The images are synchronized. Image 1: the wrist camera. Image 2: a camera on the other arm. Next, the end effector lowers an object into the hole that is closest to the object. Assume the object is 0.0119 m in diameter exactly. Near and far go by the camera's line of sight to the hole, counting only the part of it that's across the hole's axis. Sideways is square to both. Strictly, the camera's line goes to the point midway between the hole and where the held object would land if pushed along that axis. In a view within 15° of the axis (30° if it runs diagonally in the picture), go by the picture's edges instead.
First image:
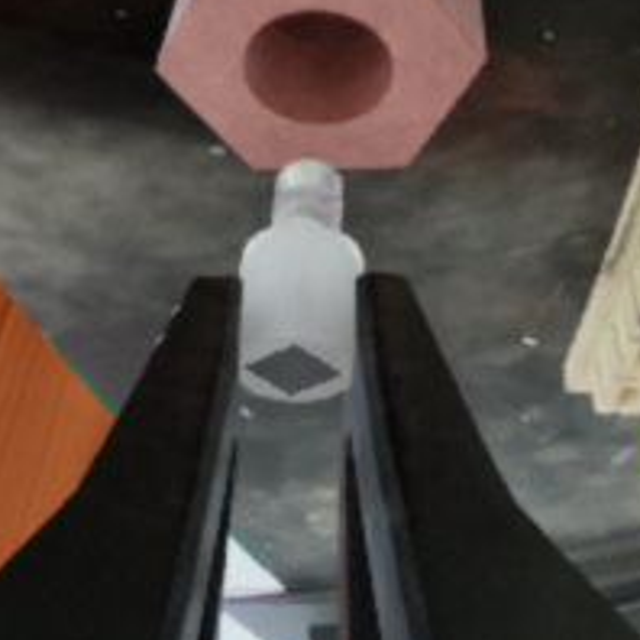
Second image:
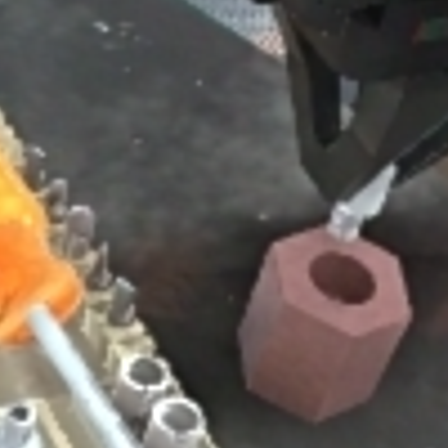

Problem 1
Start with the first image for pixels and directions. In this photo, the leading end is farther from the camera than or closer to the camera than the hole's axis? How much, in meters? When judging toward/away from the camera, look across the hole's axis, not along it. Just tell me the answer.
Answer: Farther, 0.0060 m

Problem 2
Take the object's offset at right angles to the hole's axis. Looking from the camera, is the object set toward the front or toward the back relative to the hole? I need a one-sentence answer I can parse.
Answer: It is set toward the back.

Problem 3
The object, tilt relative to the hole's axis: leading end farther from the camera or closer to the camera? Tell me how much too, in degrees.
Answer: Farther, 1°

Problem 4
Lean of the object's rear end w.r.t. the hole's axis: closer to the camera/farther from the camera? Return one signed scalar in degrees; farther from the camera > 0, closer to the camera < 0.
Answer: -1

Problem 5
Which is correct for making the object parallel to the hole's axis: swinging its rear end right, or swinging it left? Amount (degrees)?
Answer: Left, 1°
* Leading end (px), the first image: [309, 180]
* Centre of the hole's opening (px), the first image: [317, 70]
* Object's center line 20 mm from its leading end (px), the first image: [296, 329]
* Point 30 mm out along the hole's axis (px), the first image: [293, 280]
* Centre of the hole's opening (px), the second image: [342, 278]
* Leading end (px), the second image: [342, 229]
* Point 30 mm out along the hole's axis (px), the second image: [379, 196]
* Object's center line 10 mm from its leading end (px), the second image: [353, 202]
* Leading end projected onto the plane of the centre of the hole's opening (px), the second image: [329, 260]
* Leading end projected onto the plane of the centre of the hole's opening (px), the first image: [317, 109]

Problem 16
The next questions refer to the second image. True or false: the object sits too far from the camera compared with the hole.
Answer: True

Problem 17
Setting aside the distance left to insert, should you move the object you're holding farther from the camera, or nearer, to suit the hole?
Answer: Nearer

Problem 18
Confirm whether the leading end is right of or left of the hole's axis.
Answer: Left
